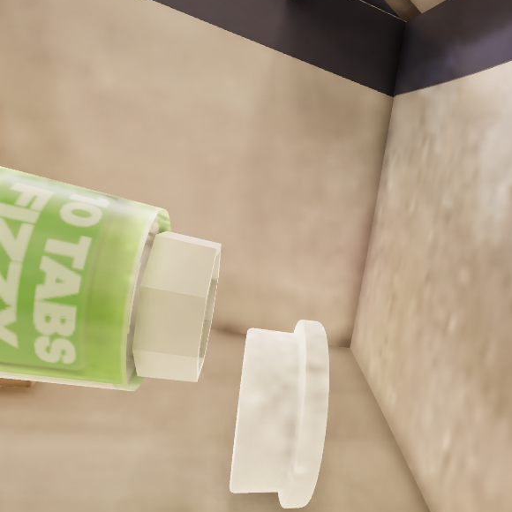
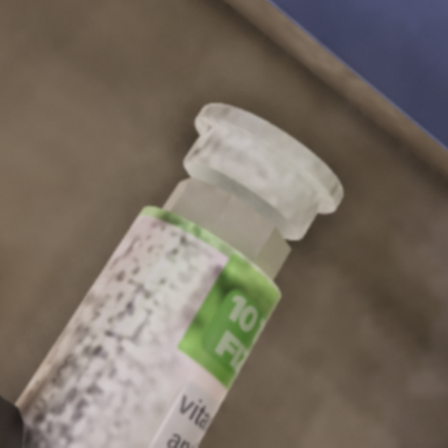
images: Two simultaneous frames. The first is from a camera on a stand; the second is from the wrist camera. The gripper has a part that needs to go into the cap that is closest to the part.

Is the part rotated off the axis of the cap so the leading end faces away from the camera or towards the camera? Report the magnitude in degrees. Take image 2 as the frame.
away, 3°
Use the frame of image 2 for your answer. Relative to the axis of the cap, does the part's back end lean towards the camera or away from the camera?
towards
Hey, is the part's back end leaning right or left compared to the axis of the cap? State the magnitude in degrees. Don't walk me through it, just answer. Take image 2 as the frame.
right, 1°
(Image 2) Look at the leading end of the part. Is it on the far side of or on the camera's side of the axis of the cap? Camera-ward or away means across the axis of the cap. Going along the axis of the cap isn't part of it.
camera's side
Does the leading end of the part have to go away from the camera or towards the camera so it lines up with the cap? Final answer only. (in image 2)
away
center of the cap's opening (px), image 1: (239, 408)
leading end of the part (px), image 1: (209, 311)
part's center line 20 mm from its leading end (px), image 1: (57, 285)
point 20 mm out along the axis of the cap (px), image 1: (99, 403)
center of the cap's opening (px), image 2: (241, 200)
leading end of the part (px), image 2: (234, 214)
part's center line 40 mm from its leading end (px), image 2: (107, 419)
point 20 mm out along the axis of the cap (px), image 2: (186, 287)
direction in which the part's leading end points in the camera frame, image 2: [0.52, -0.75, 0.41]
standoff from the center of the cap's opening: 6 mm
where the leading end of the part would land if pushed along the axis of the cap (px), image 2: (252, 186)
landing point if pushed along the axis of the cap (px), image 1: (249, 316)
